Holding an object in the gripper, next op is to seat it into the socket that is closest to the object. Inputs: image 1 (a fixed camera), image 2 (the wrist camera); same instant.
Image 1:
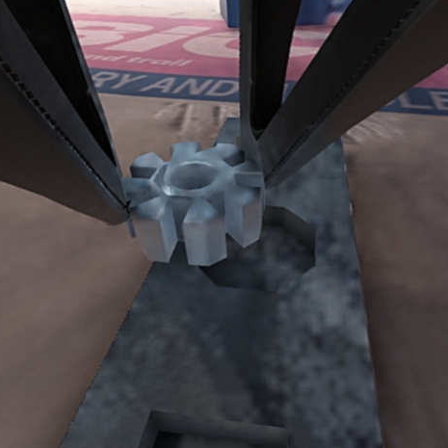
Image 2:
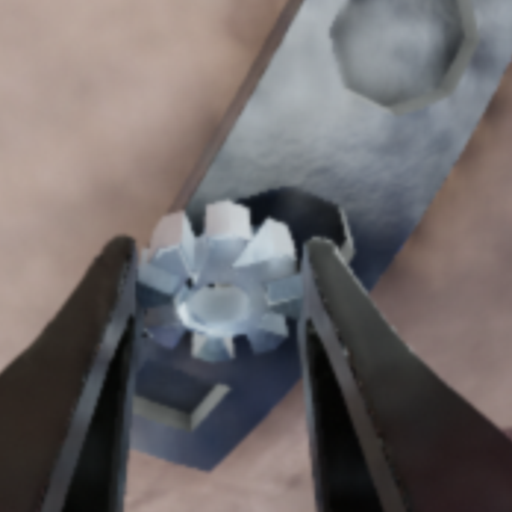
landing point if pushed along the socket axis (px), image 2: (218, 244)
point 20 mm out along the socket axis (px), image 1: (252, 174)

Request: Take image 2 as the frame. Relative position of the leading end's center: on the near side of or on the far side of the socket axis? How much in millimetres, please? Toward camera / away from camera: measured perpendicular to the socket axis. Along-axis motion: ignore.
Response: 4 mm to the near side

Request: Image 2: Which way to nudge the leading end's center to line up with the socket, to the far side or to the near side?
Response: far side
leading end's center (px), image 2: (219, 268)
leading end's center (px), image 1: (198, 217)

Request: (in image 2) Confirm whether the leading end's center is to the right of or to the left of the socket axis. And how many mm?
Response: 13 mm left

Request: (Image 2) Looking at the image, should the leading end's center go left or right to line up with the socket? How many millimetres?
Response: 13 mm right

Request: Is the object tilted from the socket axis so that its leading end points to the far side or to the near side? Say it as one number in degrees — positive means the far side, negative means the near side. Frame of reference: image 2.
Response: -3
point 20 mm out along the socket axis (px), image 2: (292, 306)
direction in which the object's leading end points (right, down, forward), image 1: [0.00, 0.80, 0.60]
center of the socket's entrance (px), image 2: (279, 253)
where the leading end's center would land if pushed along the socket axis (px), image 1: (202, 247)
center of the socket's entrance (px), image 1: (254, 241)
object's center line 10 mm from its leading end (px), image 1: (193, 182)

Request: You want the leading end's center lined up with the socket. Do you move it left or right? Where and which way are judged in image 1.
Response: right
